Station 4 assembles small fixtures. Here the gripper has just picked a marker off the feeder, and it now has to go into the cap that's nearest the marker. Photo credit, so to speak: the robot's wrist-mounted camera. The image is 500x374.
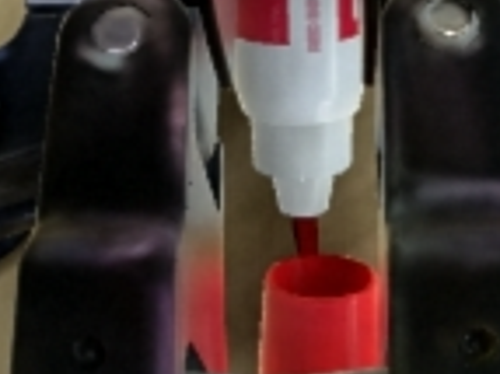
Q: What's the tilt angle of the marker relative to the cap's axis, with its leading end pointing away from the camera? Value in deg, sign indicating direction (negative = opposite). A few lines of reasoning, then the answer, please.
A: Leading end at (306, 253)
30 mm back along its center line: (299, 38)
If it were straight, that would be at (303, 37)
The difference has a component of 1.0 px toward the camera
At about 1.74 px/mm, that's 1.0 / 1.74 = 0.6 mm
Its back end leans asin(0.6 / 30) = 1° that way, so its leading end points away from the camera
So: 1
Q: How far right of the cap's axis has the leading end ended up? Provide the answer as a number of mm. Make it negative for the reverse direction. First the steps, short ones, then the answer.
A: Leading end at (306, 253), cap at (321, 276)
Gap along the axis ≈ 4.6 mm
Pushed straight in, it lands at (307, 283)
Its miss has a component of 14.1 px left
Scale that way ≈ 7.31 px/mm
Offset = 14.1 / 7.31 = 1.9 mm
So: -1.9
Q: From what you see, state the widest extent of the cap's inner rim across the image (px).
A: 100
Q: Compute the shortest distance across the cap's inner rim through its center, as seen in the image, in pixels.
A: 43
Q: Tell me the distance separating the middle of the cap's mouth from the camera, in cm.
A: 14.4 cm
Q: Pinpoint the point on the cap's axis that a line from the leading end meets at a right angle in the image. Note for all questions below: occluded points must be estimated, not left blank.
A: (321, 246)
